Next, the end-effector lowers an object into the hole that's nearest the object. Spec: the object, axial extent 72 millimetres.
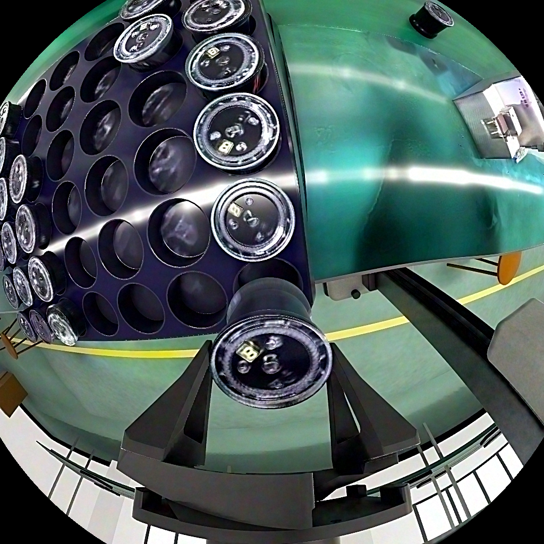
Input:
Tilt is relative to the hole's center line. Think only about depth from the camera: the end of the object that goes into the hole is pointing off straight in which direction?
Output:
Away from the camera

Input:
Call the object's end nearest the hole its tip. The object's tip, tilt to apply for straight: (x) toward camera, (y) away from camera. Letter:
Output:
x
